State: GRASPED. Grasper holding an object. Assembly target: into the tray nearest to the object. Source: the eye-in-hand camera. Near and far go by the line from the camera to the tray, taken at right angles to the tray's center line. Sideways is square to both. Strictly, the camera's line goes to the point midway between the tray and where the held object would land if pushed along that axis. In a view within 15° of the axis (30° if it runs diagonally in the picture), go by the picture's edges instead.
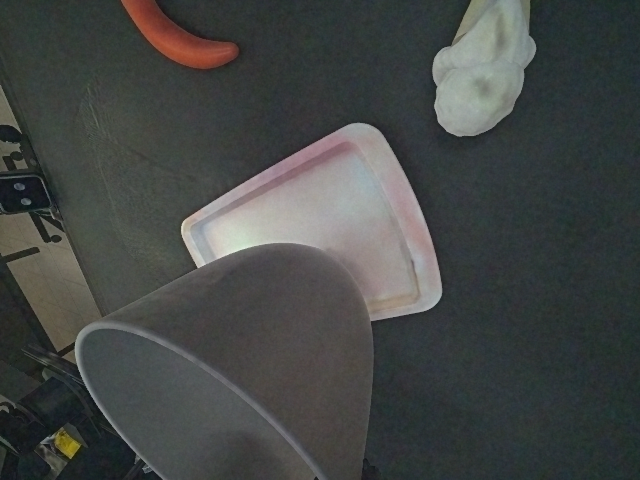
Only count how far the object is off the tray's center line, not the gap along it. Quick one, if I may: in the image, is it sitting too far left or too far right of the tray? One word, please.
right

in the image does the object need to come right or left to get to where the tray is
left
